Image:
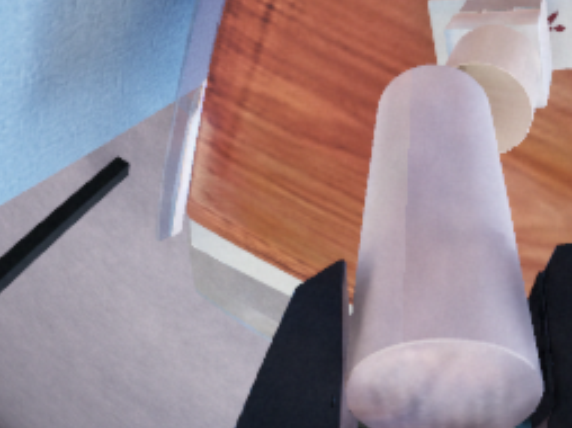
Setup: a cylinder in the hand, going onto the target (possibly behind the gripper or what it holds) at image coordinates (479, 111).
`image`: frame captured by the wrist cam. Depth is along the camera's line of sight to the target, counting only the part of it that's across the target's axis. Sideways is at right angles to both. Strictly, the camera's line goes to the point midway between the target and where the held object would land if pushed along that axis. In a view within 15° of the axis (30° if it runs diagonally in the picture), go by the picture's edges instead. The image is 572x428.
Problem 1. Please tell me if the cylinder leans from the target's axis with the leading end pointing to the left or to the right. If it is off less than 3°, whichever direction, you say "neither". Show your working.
Leading end at (433, 114)
50 mm back along its center line: (437, 238)
If it were straight, that would be at (374, 232)
The difference has a component of 59.8 px to the right
At about 5.09 px/mm, that's 59.8 / 5.09 = 11.7 mm
Its rear end leans asin(11.7 / 50) = 14° that way, so its leading end points to the left
Answer: left
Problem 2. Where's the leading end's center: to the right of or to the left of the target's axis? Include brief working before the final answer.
Leading end at (433, 114), target at (479, 111)
Gap along the axis ≈ 9.0 mm
Pushed straight on, it lands at (441, 99)
Its miss has a component of 39.8 px to the left
Scale that way ≈ 3.6 px/mm
Offset = 39.8 / 3.6 = 11.1 mm
Answer: left
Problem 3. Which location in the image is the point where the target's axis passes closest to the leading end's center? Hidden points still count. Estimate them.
(473, 127)
